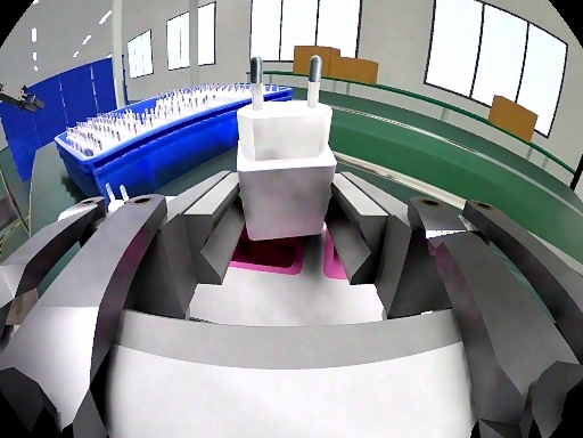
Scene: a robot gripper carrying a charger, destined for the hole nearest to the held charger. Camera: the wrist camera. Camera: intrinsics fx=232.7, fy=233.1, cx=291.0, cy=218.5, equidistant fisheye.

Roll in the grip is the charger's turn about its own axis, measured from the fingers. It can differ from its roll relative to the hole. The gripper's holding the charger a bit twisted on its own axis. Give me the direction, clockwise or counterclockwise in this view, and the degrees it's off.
Counterclockwise, 8°
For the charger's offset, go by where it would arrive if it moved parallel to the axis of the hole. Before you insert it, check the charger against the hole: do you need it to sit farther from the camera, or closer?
Closer
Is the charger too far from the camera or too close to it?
Too far from the camera, by 3.0 mm.
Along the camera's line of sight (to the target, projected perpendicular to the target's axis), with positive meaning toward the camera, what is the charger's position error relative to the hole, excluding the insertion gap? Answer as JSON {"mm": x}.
{"mm": -3.0}
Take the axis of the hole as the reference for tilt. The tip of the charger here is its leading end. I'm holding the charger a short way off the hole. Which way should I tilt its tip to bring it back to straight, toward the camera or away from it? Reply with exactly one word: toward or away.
away
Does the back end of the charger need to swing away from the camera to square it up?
No
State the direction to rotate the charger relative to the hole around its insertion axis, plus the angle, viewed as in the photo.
clockwise, 16°
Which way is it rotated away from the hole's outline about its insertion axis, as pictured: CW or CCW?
CCW
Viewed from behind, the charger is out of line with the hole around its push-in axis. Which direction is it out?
Counterclockwise
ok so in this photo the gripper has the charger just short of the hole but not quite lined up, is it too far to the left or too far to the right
too far to the right
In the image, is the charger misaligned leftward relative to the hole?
No
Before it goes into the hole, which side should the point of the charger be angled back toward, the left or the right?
It should be angled back toward the right.
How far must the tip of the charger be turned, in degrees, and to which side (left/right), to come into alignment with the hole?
6 degrees, right
